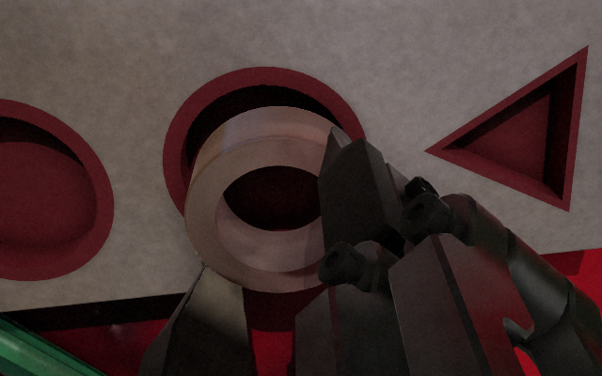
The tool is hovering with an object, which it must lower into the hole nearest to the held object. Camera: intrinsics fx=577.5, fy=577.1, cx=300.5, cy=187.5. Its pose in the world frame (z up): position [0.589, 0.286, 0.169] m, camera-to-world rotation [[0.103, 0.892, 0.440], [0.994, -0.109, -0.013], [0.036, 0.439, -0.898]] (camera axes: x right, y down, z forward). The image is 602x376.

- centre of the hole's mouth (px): [266, 168]
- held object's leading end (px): [278, 184]
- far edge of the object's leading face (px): [277, 252]
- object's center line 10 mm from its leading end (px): [278, 205]
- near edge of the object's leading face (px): [280, 105]
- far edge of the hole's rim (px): [265, 241]
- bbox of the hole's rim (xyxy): [180, 85, 351, 241]
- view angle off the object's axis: 30 degrees
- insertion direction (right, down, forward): [-0.04, -0.44, 0.90]
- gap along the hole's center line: 5.8 mm
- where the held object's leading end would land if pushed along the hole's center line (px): [278, 174]

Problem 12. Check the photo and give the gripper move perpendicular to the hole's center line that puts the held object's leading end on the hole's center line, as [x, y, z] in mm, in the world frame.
[-2.1, -2.8, 0.0]

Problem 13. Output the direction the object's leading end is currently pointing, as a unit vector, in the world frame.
[-0.08, 0.01, -1.00]

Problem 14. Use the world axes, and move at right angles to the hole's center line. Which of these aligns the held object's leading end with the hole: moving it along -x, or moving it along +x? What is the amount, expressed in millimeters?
2.1 mm -x

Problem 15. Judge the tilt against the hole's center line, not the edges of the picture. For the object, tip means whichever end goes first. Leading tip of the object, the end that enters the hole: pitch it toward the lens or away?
Away

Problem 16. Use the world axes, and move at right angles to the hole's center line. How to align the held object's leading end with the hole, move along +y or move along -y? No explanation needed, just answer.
-y

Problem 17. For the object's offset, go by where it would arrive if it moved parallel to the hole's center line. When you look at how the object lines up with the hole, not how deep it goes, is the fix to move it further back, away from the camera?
No

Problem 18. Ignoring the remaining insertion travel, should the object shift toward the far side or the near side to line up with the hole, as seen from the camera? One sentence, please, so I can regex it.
It should shift toward the near side.
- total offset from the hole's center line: 3.5 mm
